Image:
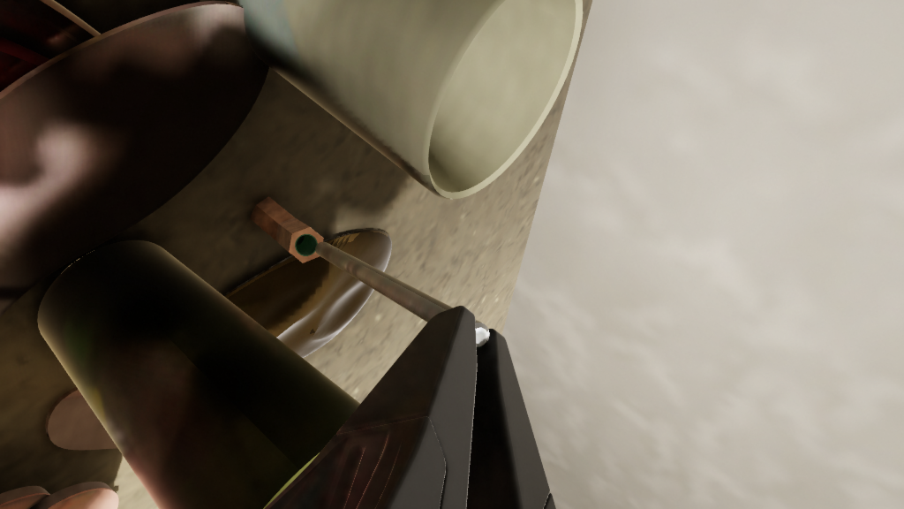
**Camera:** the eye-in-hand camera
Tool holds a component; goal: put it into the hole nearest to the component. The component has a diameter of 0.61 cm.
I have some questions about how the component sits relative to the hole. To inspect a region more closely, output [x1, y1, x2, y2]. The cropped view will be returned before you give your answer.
[270, 180, 370, 280]
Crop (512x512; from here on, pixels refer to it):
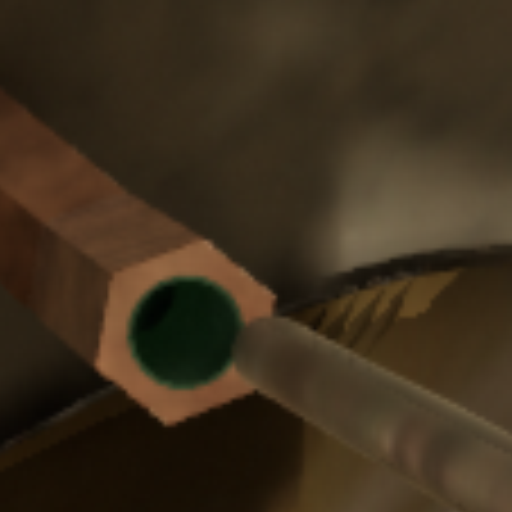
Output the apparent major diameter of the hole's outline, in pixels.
107 px
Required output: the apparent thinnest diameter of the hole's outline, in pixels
102 px
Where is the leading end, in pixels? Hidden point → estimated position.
(266, 350)
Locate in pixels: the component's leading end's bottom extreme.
(268, 388)
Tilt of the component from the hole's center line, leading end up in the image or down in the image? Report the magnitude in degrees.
down, 1 degree
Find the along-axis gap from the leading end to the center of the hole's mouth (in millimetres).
13 mm
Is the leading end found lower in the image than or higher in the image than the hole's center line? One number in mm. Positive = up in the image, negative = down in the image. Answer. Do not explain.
0
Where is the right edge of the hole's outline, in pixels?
(239, 328)
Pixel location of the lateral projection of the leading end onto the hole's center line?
(221, 358)
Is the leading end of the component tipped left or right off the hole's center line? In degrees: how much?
left, 1 degree
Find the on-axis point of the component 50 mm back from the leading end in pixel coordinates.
(452, 455)
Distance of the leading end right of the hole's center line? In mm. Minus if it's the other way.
4
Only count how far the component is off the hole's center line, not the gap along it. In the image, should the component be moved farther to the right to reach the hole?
No
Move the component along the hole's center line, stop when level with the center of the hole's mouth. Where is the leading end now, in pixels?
(230, 325)
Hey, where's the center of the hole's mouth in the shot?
(186, 332)
